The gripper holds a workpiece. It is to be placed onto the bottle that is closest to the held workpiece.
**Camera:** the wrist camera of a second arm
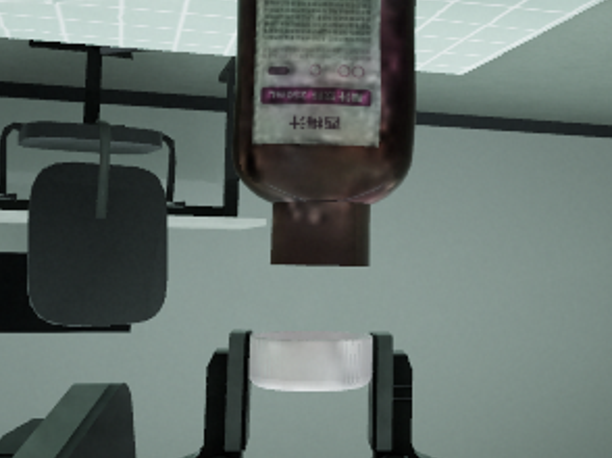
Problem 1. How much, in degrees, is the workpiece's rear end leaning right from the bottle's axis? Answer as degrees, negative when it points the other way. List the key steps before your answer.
Leading end at (311, 335)
10 mm back along its center line: (310, 365)
If it were straight, that would be at (310, 365)
The difference has a component of 0.0 px left
At about 2.99 px/mm, that's 0.0 / 2.99 = 0.0 mm
Its rear end leans asin(0.0 / 10) = 0° that way
Answer: 0
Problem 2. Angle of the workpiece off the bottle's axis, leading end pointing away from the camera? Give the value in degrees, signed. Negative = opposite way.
0
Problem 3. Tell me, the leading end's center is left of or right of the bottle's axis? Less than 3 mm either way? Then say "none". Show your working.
Leading end at (311, 335), bottle at (320, 265)
Gap along the axis ≈ 23.4 mm
Pushed straight on, it lands at (313, 265)
Its miss has a component of 6.6 px left
Scale that way ≈ 2.93 px/mm
Offset = 6.6 / 2.93 = 2.3 mm
Answer: none
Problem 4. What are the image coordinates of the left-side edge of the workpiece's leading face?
(249, 334)
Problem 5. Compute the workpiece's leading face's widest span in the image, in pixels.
124 px
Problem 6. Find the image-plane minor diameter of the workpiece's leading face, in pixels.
9 px
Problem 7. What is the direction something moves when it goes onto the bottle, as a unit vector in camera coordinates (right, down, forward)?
[0.02, -1.00, 0.06]
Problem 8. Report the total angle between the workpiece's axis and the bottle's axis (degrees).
0 degrees
